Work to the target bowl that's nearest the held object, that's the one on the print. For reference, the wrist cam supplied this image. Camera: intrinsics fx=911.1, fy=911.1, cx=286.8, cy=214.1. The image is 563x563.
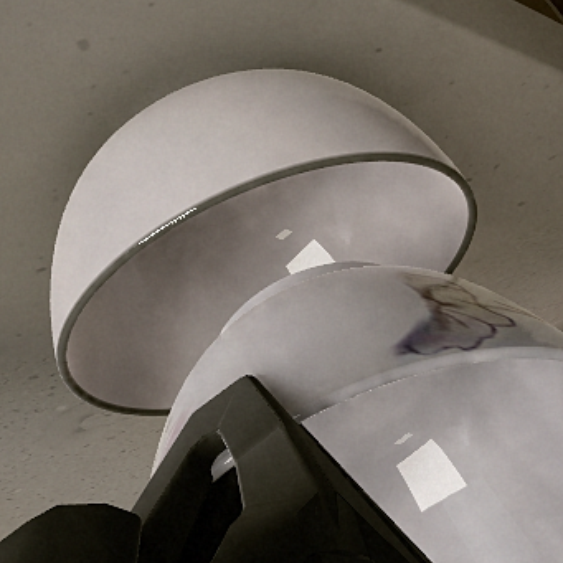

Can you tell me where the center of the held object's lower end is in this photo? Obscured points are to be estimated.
(321, 348)
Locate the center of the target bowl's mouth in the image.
(279, 304)
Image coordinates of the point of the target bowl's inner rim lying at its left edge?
(82, 394)
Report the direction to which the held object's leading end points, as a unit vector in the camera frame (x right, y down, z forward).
[-0.28, -0.60, 0.75]
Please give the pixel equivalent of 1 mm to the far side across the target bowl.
1.7
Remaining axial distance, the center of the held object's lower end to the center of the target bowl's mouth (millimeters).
12.5 mm
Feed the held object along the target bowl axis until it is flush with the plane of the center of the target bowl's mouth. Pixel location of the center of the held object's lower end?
(302, 307)
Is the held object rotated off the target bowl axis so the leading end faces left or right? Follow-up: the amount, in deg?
1° right
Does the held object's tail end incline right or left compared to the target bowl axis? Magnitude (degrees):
1° left
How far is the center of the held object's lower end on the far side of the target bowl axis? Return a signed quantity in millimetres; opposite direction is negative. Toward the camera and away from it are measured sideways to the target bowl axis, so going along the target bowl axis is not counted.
7.1
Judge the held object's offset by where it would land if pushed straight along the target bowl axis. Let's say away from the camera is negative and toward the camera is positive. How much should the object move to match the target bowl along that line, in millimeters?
+7.1 mm
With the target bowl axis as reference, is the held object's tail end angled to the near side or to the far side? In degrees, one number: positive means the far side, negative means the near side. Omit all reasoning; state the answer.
-18
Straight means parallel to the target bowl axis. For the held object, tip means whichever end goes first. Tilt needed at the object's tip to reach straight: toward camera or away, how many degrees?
Toward, 18°
